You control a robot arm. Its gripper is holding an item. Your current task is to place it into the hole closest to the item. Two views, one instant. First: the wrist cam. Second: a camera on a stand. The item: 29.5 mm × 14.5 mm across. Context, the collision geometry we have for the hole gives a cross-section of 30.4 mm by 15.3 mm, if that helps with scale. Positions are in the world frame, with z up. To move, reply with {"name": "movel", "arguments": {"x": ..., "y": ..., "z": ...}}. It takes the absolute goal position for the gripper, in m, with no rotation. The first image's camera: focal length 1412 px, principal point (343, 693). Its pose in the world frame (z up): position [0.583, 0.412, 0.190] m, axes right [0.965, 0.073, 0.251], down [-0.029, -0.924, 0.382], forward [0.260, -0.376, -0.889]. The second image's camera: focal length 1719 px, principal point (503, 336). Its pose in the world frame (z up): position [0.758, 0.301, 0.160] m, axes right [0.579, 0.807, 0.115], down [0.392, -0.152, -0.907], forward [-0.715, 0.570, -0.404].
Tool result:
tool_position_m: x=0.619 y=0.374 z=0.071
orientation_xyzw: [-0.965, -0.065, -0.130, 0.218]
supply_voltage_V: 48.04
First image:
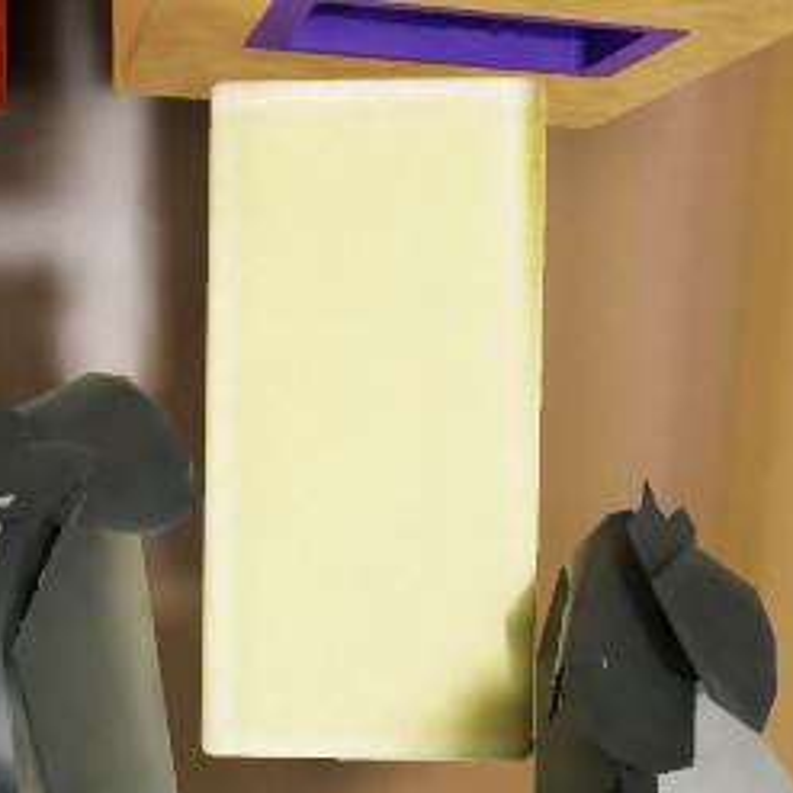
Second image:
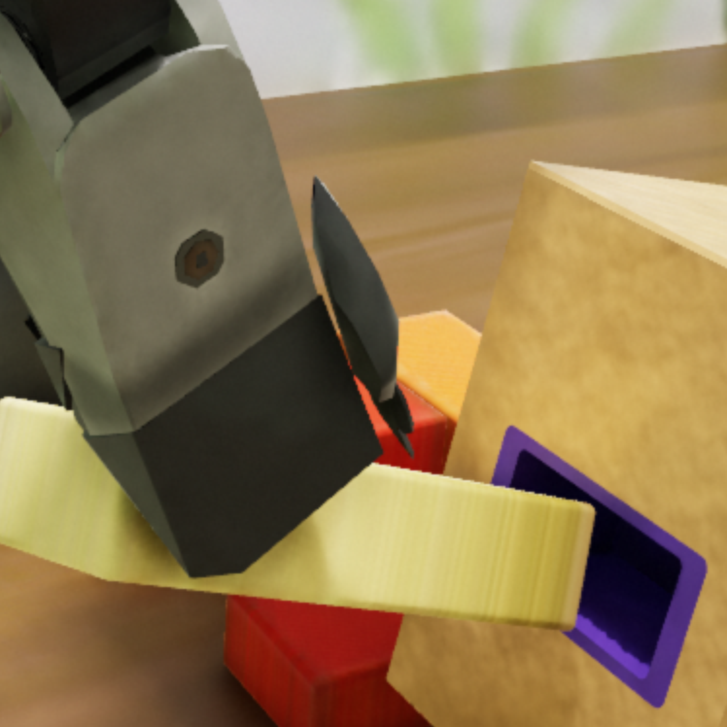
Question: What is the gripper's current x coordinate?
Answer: 0.619
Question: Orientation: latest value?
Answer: [-0.965, -0.065, -0.130, 0.218]
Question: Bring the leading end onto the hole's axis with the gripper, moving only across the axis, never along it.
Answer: {"name": "movel", "arguments": {"x": 0.626, "y": 0.374, "z": 0.073}}
